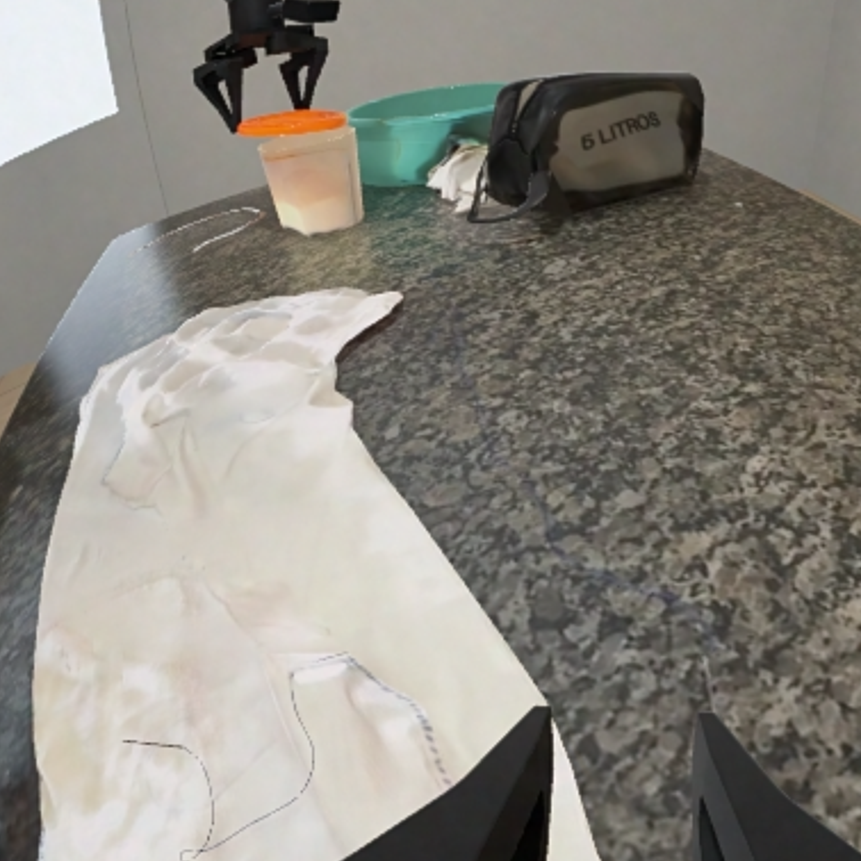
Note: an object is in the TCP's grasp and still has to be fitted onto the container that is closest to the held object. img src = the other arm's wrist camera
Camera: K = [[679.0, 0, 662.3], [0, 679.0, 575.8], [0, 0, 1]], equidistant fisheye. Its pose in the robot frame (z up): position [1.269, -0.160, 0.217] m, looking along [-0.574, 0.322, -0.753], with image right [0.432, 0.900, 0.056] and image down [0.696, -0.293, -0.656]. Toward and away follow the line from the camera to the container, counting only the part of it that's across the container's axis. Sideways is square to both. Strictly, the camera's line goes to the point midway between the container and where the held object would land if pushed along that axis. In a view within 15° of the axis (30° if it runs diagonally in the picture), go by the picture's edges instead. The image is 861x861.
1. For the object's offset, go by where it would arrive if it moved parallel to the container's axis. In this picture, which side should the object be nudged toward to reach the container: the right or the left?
It should be nudged toward the right.
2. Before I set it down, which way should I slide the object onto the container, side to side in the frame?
Right
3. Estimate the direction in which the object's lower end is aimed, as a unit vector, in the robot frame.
[0.02, -0.15, -0.99]
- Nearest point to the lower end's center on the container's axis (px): (303, 123)
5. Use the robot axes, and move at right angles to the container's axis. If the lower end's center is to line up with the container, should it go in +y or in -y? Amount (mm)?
Unclear from this view: somewhere between 5.0 mm +y and 16.0 mm +y. A closer look or another angle would help.
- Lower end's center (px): (291, 127)
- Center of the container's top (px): (305, 137)
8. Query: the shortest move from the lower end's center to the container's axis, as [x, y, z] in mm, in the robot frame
[-5.0, 12.6, 0.0]
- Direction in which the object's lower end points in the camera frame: [-0.18, 0.70, 0.69]
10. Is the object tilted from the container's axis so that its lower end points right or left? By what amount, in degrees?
8 deg left
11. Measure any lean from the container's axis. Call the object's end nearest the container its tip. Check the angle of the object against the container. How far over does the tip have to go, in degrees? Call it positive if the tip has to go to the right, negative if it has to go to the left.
+8°
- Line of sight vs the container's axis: 81 deg
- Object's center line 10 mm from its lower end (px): (291, 117)
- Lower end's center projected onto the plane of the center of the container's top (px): (293, 141)
